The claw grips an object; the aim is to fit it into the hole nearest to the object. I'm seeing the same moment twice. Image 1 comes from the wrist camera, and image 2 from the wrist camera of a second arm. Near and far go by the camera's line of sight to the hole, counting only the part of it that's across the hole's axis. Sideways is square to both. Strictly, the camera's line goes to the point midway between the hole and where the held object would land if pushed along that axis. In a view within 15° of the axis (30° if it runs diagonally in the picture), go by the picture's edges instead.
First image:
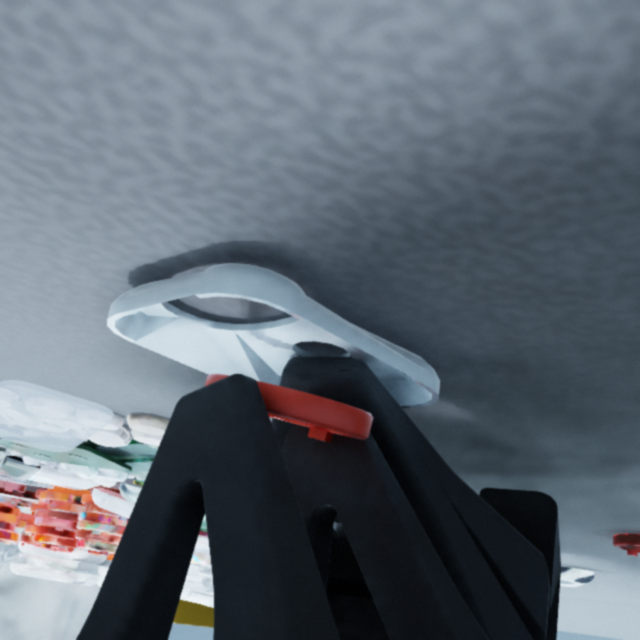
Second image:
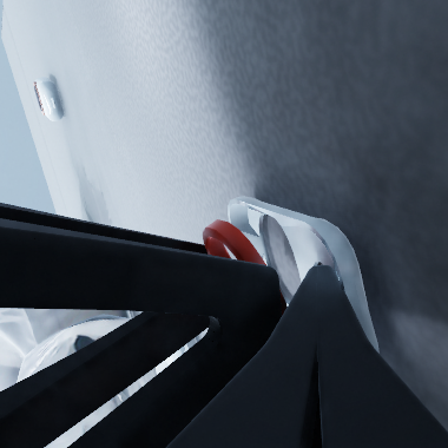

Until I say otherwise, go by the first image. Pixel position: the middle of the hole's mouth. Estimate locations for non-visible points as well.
[281, 362]
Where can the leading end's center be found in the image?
[289, 393]
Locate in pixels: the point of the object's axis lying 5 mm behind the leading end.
[280, 424]
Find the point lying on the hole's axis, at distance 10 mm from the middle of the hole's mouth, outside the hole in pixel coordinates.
[271, 421]
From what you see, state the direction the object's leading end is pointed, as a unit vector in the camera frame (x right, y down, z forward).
[0.26, -0.95, 0.16]
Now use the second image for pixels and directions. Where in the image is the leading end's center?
[252, 272]
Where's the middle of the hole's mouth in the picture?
[286, 283]
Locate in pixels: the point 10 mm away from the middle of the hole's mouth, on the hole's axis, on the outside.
[247, 302]
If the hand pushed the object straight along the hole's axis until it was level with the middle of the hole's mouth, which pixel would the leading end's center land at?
[277, 260]
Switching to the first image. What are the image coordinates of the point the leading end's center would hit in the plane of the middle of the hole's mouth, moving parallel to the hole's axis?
[295, 354]
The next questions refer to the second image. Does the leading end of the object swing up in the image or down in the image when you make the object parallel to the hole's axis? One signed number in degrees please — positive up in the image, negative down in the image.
-13.2
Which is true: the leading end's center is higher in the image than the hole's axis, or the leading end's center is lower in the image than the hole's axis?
Higher
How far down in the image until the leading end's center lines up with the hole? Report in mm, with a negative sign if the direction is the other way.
5
